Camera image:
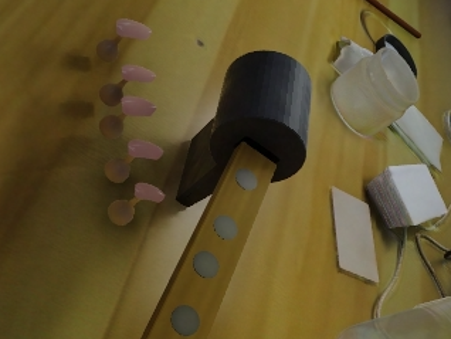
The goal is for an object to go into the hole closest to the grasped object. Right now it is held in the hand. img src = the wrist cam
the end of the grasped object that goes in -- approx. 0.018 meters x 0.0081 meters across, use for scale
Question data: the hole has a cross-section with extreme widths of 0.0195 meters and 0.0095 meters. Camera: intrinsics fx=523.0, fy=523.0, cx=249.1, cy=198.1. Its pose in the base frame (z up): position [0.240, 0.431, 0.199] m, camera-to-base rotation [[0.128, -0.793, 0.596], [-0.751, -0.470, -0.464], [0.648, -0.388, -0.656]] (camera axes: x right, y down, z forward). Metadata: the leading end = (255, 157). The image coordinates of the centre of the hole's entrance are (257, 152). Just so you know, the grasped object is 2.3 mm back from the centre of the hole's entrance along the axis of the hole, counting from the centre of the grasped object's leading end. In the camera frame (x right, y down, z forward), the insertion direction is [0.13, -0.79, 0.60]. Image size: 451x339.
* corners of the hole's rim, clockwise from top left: (232, 146), (246, 135), (281, 159), (266, 169)
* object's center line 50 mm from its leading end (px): (214, 249)
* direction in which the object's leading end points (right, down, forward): [0.30, -0.71, 0.64]
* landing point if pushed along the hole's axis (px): (256, 153)
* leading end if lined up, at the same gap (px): (256, 157)

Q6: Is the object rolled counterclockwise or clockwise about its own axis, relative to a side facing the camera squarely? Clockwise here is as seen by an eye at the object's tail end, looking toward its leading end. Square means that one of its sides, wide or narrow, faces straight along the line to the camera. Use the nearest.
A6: clockwise

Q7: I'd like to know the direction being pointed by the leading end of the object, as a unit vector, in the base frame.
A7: [0.98, -0.19, 0.05]

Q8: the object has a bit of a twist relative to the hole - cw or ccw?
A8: ccw

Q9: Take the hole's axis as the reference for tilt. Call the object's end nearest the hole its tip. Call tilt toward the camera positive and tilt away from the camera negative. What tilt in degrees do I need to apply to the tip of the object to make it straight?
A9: +4°

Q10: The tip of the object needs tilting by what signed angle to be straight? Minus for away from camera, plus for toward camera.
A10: +4°

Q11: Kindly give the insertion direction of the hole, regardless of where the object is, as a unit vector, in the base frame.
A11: [1.00, 0.00, 0.00]

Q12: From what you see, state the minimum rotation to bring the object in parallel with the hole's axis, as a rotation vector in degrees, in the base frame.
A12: [0, 3, 11]
